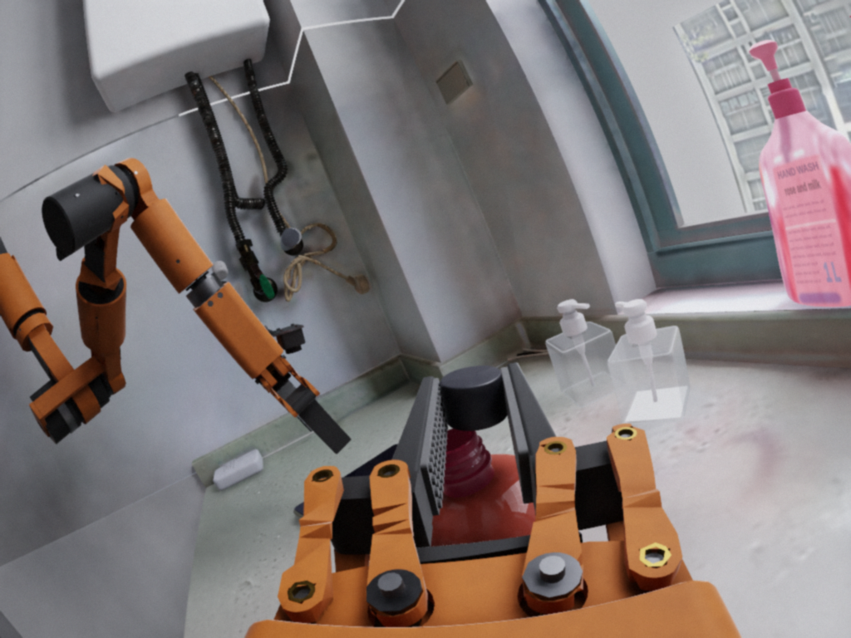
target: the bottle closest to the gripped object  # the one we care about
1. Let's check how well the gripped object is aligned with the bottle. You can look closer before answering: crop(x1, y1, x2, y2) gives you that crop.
crop(410, 350, 580, 520)
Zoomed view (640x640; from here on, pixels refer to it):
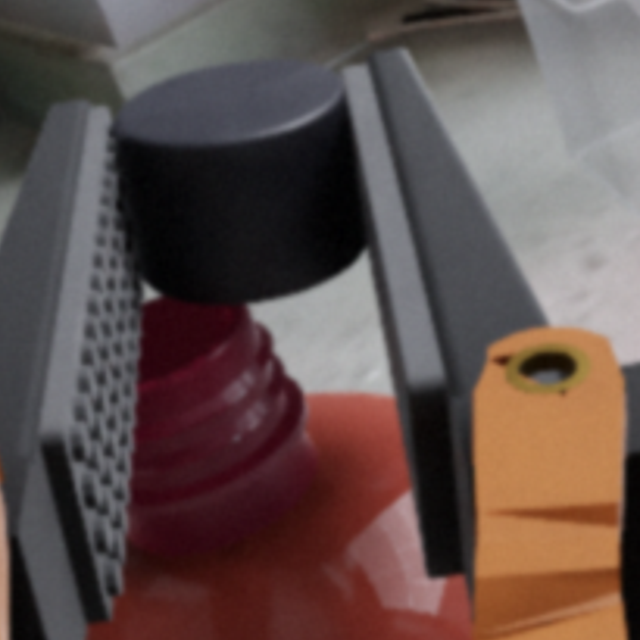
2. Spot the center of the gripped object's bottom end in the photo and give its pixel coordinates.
[254, 252]
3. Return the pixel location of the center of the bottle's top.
[152, 340]
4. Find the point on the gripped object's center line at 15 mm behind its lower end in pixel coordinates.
[234, 128]
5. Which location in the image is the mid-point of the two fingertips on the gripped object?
[242, 171]
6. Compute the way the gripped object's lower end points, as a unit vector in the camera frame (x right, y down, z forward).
[0.19, 0.97, 0.18]
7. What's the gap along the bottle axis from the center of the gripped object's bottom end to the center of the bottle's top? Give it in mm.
3.1 mm
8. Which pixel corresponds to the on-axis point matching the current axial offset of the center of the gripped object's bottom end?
[142, 317]
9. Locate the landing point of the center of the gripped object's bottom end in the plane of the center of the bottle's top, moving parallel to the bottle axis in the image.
[263, 275]
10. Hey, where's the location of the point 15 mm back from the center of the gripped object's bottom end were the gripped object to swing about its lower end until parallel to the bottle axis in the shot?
[207, 136]
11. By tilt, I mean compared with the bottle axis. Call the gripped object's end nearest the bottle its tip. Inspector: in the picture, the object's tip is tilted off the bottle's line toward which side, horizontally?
Left
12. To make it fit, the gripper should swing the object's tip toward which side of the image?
Right
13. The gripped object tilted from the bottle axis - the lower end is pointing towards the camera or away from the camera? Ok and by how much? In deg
away, 1.3 degrees
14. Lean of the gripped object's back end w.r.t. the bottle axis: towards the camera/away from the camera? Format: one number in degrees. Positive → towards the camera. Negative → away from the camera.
1.3
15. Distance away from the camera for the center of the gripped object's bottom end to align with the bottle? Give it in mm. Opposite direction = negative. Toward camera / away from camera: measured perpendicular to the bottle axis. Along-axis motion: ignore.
-4.3
